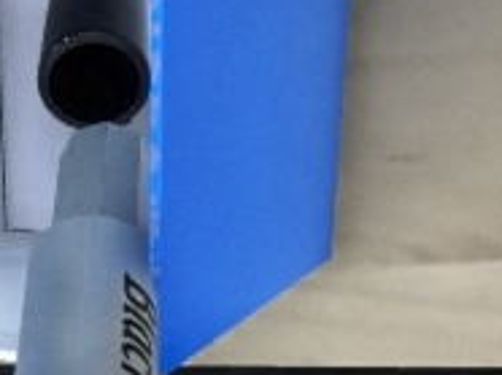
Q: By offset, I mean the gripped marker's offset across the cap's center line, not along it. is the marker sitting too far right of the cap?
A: yes
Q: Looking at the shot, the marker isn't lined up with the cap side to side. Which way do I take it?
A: Left
